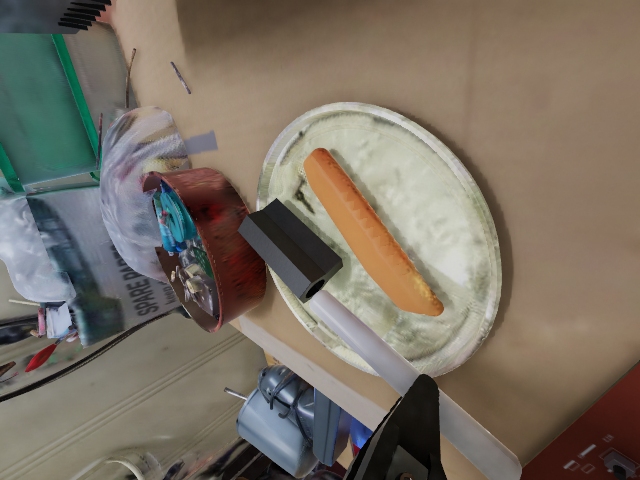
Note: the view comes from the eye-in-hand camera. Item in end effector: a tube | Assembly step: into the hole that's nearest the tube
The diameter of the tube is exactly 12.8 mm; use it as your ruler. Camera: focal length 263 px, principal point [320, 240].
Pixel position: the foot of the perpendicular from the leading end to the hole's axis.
[322, 296]

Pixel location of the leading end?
[316, 297]

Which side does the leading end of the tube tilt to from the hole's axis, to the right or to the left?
left

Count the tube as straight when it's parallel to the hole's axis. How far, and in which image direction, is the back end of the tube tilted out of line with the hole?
4° to the right

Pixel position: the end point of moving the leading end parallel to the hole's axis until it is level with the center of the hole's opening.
[309, 289]

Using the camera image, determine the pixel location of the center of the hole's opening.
[315, 288]

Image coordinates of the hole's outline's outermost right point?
[324, 279]

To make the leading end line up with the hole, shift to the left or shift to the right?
right

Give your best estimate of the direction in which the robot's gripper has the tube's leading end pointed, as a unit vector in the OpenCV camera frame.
[-0.71, -0.55, 0.44]

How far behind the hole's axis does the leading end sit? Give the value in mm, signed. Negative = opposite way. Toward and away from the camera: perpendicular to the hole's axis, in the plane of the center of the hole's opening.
-7

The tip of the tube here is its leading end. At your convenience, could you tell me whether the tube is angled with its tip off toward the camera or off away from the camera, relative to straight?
Away

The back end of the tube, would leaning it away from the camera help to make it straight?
Yes
